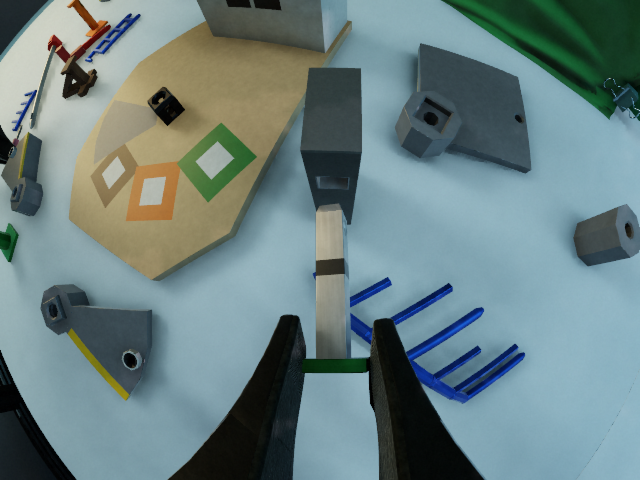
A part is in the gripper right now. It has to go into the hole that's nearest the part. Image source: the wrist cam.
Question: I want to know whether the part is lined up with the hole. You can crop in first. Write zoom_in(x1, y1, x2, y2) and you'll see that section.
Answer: zoom_in(240, 170, 410, 340)
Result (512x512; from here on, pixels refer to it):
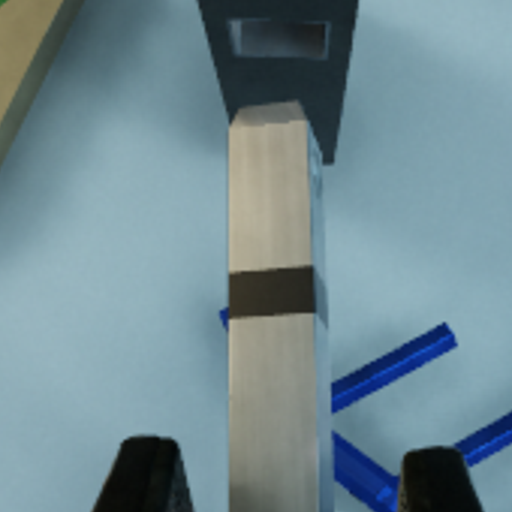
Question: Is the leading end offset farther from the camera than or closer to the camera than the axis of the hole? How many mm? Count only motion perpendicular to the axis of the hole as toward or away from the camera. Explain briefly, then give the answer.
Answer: Leading end at (275, 116), hole at (279, 39)
Gap along the axis ≈ 10.6 mm
Pushed straight in, it lands at (278, 46)
Its miss has a component of 6.6 px farther from the camera
Scale that way ≈ 2.65 px/mm
Offset = 6.6 / 2.65 = 2.5 mm
Answer: 2.5 mm farther
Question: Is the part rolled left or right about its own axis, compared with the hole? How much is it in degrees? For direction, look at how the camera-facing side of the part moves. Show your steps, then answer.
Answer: Across its leading end, its midline runs from (242, 120) to (307, 113)
Matched to the hole, that would run from (241, 117) to (308, 115)
So it's rolled about 11° left
Answer: 11° left
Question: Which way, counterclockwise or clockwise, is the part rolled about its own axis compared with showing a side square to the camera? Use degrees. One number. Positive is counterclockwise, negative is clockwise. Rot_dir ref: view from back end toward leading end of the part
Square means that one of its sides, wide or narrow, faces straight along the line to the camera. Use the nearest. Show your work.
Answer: Across its leading end, its midline runs from (242, 120) to (307, 113)
Square to the camera, that would run from (241, 117) to (308, 116)
So it's rolled about 11° counterclockwise
Answer: 11
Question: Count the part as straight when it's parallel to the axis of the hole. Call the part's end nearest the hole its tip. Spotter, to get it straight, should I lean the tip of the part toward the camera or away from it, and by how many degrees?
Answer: Toward the camera, 11°
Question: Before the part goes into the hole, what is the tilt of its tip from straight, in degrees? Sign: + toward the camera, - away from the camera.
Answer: -11°
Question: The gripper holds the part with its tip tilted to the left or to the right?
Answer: The tip is tilted to the left.
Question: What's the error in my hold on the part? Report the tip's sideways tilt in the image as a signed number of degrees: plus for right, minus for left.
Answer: -4°
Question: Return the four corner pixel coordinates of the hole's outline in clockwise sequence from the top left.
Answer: (230, 20), (325, 23), (323, 57), (237, 54)
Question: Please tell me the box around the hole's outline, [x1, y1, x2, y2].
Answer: [230, 20, 325, 57]
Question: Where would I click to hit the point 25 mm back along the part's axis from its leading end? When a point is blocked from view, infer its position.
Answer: (279, 289)
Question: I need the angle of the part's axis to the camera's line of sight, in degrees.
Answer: 62
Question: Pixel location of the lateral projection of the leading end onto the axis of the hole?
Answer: (275, 111)
